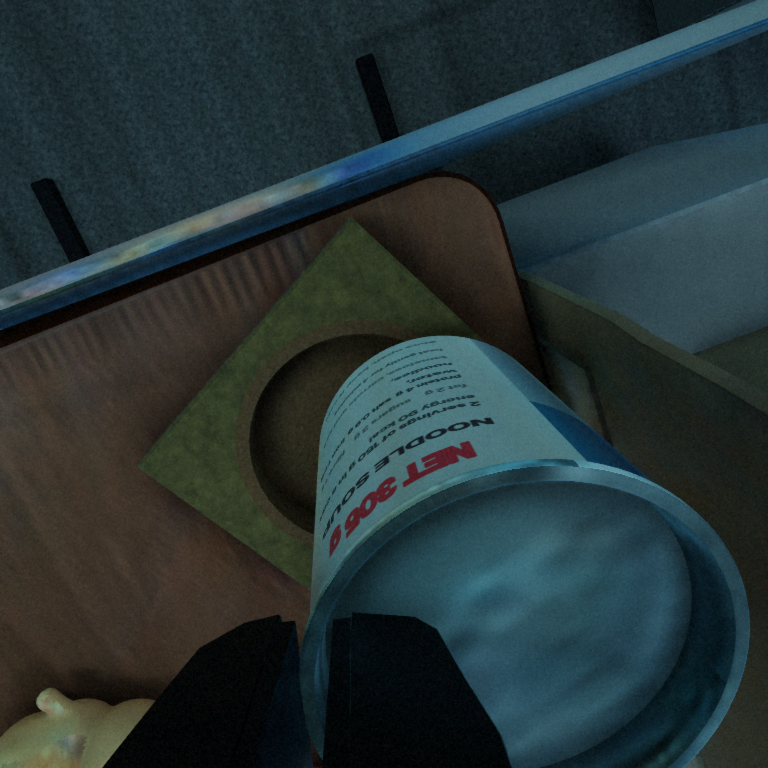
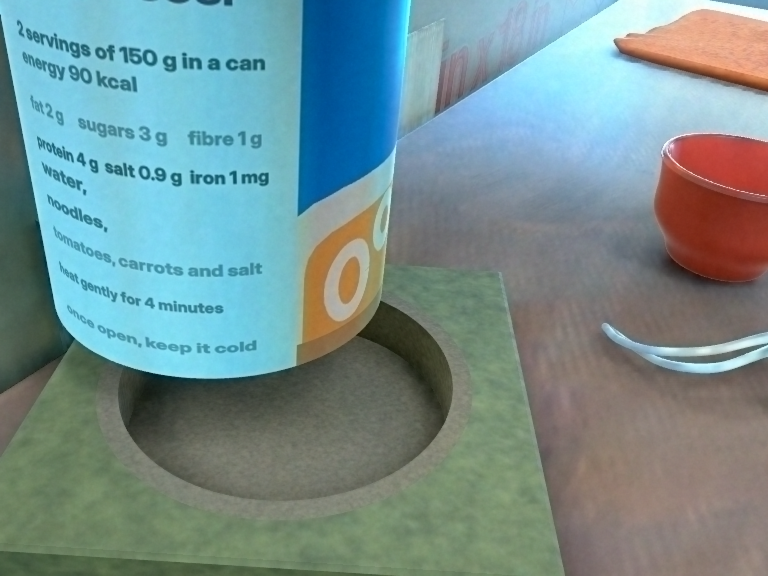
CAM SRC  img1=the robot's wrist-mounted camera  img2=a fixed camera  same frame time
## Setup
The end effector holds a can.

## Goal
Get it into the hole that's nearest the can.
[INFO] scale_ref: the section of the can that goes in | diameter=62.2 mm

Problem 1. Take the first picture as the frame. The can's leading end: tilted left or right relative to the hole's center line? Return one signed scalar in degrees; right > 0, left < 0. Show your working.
Leading end at [437, 450]
50 mm back along its center line: [481, 559]
If it were straight, that would be at [482, 553]
The difference has a component of 2.3 px left
At about 5.42 px/mm, that's 2.3 / 5.42 = 0.4 mm
Its back end leans asin(0.4 / 50) = 0° that way
Answer: 0
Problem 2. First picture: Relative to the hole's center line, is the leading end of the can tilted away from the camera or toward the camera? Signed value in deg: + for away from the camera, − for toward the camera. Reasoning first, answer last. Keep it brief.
If it were straight, the can would be seen about 24° from end-on
It's seen about 25° from end-on
Its back end leans 25 - 24 = 1° away from the camera, so its leading end points toward the camera
Answer: -1
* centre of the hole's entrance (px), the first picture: [362, 444]
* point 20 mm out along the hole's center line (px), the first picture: [366, 473]
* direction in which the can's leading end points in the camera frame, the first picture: [-0.08, -0.29, 0.95]
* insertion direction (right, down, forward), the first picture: [-0.08, -0.27, 0.96]
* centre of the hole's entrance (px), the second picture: [290, 371]
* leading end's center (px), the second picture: [225, 279]
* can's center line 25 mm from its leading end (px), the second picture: [220, 161]
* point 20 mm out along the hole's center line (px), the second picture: [289, 284]
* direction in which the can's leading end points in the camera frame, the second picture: [-0.08, 0.84, 0.53]
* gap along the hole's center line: 11.9 mm
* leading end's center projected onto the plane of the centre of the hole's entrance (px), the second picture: [228, 327]
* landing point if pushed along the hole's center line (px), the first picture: [430, 434]
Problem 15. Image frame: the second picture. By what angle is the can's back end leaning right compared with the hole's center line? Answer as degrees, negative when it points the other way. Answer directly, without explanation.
1
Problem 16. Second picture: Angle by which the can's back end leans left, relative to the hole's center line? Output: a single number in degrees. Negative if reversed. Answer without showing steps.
-1
